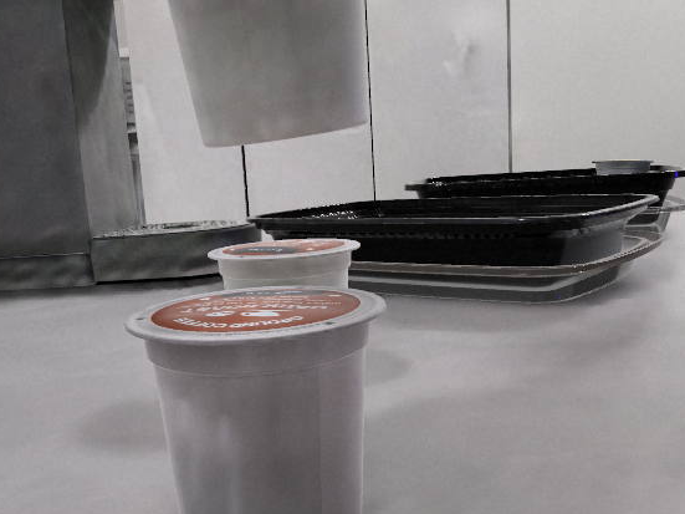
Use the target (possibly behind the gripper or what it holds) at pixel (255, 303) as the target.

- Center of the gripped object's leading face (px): [286, 135]
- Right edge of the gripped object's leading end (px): [369, 122]
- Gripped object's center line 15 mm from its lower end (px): [276, 65]
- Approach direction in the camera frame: [0.07, 0.98, 0.18]
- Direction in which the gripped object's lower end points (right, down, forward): [0.14, 0.95, 0.26]
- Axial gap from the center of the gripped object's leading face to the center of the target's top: 32.6 mm
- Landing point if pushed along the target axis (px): [296, 280]
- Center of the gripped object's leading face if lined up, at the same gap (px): [242, 133]
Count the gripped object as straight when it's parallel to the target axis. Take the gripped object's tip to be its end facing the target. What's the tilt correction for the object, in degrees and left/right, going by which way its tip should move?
5° left
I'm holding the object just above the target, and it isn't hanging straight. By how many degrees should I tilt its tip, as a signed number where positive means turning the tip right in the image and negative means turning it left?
-5°
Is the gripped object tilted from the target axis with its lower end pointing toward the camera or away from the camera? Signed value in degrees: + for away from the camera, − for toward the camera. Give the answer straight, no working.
4
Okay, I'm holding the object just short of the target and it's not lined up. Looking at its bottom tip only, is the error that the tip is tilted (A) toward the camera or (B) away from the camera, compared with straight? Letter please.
B
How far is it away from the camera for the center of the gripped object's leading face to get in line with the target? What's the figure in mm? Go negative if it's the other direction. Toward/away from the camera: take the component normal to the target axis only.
-25.0
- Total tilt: 7°
